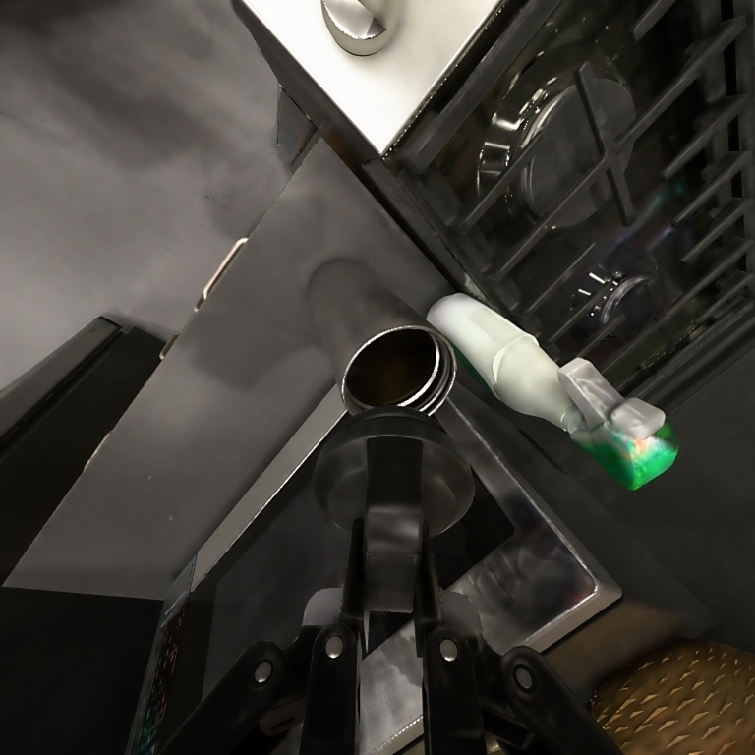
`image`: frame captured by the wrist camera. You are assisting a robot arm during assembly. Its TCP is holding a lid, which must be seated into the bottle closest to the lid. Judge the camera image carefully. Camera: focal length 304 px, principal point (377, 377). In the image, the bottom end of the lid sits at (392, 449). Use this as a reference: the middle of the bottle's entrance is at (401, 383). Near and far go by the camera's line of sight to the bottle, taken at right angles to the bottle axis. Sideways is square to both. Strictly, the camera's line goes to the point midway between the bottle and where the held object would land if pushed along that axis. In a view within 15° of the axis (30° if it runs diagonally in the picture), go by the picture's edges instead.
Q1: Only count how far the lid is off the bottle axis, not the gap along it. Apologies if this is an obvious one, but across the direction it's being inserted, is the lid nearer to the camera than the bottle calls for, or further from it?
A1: further
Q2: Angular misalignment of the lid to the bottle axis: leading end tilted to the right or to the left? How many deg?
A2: 17.7° right
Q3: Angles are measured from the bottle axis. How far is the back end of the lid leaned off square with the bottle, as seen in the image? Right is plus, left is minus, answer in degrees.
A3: -17.7°
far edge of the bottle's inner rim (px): (420, 420)
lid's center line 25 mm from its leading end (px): (391, 487)
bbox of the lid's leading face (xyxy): [336, 403, 449, 486]
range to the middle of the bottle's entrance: 18.5 cm
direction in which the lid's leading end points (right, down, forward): [0.05, -0.52, 0.85]
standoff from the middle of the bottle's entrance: 31 mm
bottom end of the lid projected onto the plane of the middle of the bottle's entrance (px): (376, 415)
